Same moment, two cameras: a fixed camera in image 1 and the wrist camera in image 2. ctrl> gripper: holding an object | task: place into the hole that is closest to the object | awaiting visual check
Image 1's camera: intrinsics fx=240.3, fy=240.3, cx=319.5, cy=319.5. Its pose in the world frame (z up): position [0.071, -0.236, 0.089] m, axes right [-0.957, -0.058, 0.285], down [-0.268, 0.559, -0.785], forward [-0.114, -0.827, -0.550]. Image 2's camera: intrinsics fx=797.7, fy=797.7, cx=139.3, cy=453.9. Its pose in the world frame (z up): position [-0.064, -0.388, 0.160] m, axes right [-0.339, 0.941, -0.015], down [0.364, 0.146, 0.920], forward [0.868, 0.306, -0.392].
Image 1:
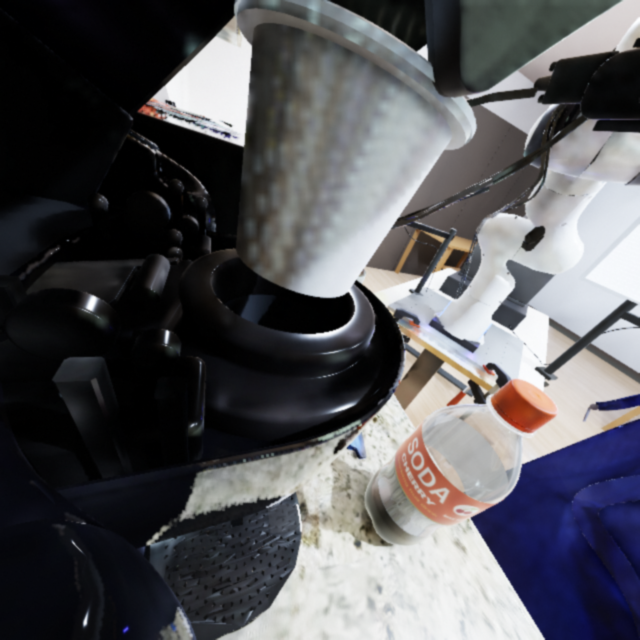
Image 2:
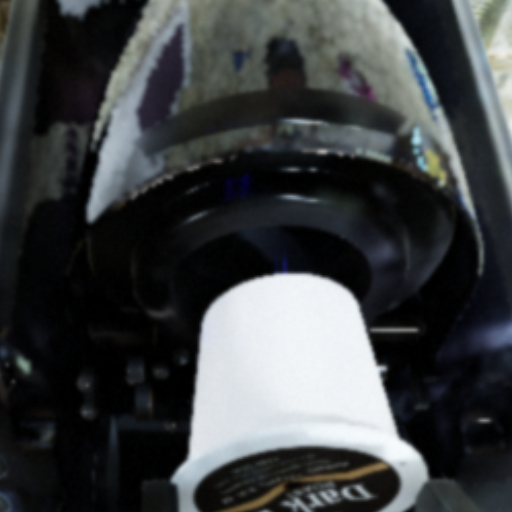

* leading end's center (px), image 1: (296, 263)
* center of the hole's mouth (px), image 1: (288, 287)
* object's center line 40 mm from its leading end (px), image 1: (354, 102)
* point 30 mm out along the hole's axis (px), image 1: (311, 190)
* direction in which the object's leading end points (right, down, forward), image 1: [-0.37, 0.77, 0.52]
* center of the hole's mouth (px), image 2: (267, 290)
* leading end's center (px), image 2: (279, 326)
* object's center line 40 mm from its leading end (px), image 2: (294, 482)
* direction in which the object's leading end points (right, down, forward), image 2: [0.00, -0.88, 0.47]
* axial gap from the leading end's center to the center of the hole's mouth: 0.010 m
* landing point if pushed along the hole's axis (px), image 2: (277, 290)
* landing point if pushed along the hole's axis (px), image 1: (289, 290)

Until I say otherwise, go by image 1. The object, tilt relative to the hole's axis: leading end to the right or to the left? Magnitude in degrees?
left, 5 degrees

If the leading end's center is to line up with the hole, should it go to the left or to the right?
left

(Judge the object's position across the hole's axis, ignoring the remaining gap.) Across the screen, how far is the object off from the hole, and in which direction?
1 mm to the right

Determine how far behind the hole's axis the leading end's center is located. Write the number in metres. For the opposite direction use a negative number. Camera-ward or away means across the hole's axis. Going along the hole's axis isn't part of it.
-0.002

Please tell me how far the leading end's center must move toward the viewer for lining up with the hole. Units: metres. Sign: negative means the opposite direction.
-0.002

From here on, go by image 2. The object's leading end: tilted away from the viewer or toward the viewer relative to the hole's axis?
away

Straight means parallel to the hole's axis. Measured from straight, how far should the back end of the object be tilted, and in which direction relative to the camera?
5°, away from the camera
